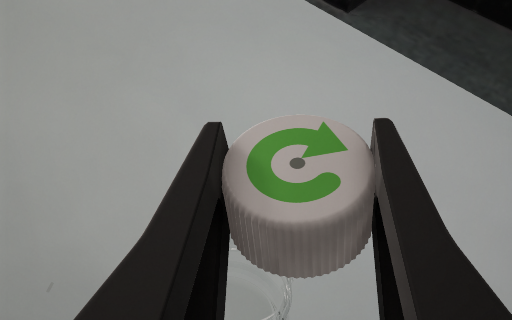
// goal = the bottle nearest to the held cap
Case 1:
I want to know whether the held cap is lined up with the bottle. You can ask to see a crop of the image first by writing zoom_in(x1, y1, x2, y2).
zoom_in(110, 10, 420, 320)
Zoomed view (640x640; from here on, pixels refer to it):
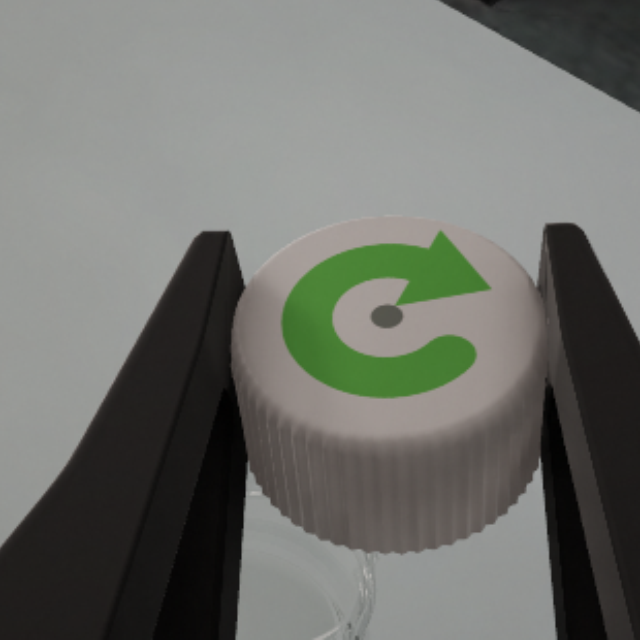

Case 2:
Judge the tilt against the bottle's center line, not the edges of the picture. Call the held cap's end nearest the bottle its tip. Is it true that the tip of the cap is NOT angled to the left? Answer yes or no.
yes

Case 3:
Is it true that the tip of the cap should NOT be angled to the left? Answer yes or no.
no

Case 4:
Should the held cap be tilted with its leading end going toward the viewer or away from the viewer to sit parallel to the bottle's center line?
Toward

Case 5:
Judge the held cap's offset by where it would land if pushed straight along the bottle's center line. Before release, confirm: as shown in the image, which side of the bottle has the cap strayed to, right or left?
Right

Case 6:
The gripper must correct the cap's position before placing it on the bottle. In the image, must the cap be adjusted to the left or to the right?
To the left

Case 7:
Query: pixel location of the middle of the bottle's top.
(263, 553)

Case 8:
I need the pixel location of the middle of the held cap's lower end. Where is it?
(392, 426)

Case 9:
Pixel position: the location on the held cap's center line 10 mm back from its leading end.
(389, 364)

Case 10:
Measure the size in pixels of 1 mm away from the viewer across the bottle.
7.1

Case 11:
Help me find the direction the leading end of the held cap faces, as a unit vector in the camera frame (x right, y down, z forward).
[0.08, 0.69, 0.72]

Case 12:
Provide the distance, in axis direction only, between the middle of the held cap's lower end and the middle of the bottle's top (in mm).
25.8 mm

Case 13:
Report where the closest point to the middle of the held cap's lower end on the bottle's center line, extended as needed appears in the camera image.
(295, 416)

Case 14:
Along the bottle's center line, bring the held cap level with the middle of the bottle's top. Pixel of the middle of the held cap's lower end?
(348, 560)
